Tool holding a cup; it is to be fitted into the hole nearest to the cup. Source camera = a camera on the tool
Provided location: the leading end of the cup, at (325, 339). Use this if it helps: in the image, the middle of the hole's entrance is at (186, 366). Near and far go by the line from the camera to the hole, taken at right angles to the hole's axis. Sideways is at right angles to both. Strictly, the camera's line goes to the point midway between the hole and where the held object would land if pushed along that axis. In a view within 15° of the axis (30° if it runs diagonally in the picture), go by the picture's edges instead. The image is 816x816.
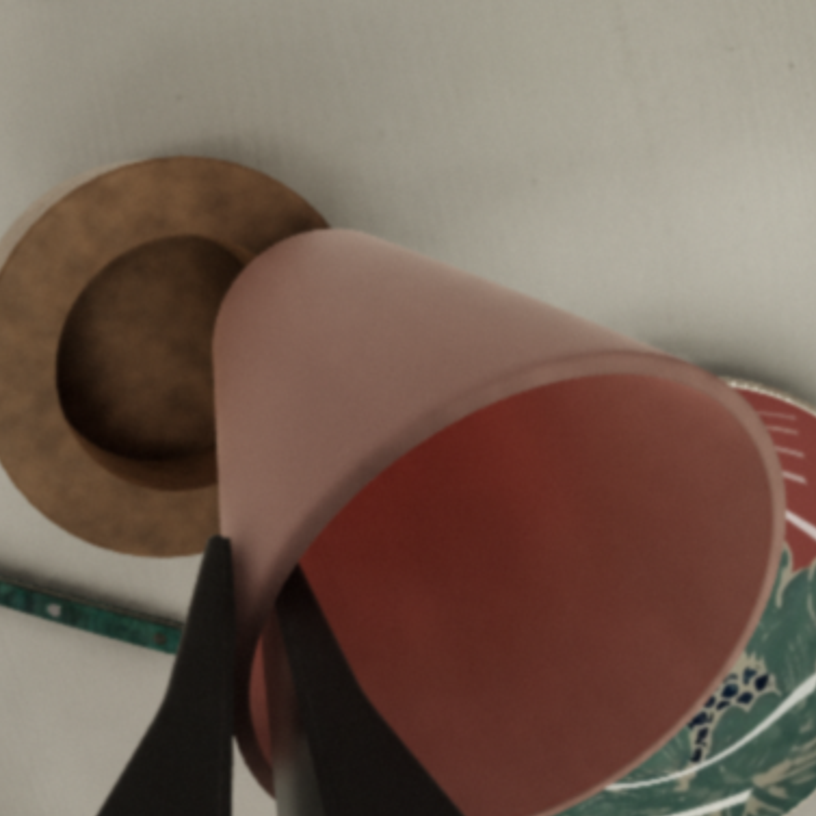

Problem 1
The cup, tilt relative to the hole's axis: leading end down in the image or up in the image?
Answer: up

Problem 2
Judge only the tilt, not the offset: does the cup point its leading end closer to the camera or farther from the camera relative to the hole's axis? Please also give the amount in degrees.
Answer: farther, 5°

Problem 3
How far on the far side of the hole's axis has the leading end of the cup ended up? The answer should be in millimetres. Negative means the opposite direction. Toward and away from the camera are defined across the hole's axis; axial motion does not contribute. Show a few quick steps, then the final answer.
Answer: Leading end at (325, 339), hole at (186, 366)
Gap along the axis ≈ 7.5 mm
Pushed straight in, it lands at (313, 334)
Its miss has a component of 96.7 px farther from the camera
Scale that way ≈ 3.44 px/mm
Offset = 96.7 / 3.44 = 28.1 mm
=> +28.1

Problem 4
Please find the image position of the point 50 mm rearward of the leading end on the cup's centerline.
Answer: (382, 418)

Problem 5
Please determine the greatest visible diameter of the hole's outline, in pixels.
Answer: 262 px

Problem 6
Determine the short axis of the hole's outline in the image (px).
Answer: 244 px

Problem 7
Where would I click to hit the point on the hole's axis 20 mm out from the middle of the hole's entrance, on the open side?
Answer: (210, 384)

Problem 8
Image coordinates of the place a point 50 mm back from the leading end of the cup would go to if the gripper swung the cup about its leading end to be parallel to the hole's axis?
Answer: (425, 381)

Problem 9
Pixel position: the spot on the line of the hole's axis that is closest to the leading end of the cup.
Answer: (195, 373)
